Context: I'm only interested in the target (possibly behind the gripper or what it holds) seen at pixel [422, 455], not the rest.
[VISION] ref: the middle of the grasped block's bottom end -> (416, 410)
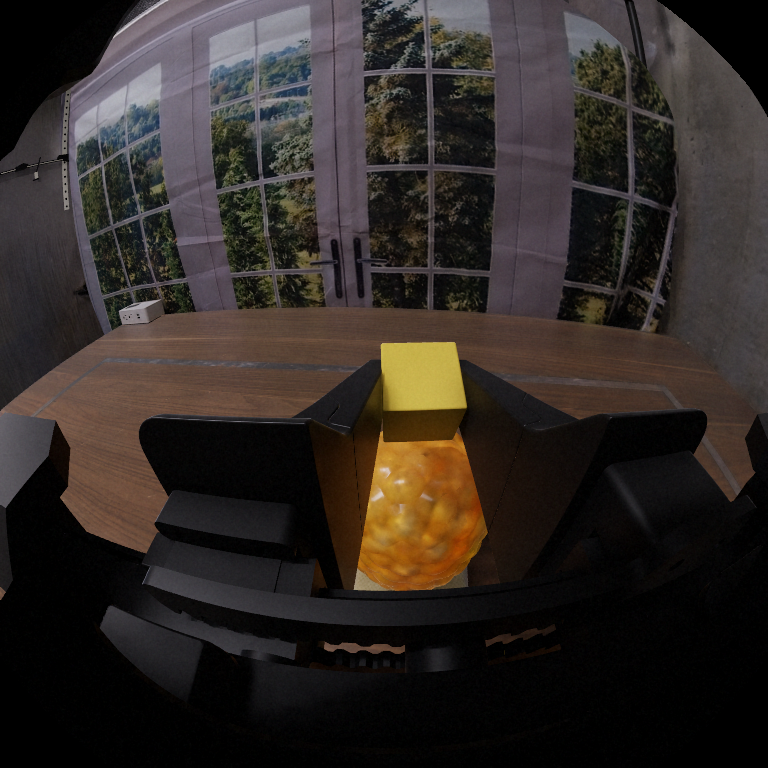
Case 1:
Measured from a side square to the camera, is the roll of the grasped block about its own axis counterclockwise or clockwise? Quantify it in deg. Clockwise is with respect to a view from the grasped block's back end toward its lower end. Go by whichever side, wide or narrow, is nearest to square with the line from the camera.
13° counterclockwise
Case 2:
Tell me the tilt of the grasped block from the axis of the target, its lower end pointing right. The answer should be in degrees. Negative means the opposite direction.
-4
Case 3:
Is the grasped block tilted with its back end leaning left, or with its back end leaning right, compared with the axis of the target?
Right
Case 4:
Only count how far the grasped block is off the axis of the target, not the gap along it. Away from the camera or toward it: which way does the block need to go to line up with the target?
away
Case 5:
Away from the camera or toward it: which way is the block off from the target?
toward
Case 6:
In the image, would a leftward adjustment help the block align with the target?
No
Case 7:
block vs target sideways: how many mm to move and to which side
3.2 mm, right
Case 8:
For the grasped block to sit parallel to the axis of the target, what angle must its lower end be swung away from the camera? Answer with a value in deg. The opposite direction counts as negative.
-27
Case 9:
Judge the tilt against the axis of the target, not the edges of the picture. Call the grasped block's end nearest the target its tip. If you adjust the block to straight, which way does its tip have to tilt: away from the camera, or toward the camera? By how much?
Toward the camera, 27 degrees
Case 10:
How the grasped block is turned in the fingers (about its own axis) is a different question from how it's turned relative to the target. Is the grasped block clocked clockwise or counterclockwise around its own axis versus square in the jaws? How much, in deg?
2° counterclockwise
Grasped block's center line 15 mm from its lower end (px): (419, 389)
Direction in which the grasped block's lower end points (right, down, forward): [0.01, 0.53, 0.85]
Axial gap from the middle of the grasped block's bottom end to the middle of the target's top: 31.3 mm
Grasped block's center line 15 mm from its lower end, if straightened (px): (417, 375)
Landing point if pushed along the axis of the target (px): (413, 469)
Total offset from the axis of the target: 9.7 mm
